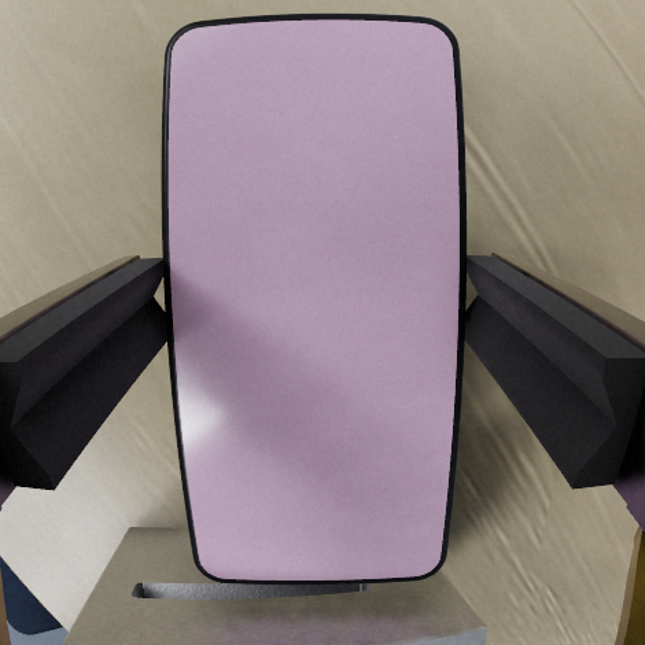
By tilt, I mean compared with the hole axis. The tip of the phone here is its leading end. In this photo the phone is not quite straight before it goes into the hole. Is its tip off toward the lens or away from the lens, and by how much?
Away from the lens, 8.6°
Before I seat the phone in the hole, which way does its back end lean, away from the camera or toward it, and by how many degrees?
Toward the camera, by 8.6 degrees.
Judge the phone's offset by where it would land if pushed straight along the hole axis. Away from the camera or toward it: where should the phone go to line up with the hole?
Away from it
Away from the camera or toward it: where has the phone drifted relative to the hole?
Toward it
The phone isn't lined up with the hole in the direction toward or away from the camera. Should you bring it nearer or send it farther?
Farther
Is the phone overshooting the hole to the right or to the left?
right
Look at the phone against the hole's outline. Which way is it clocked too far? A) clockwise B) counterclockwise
A
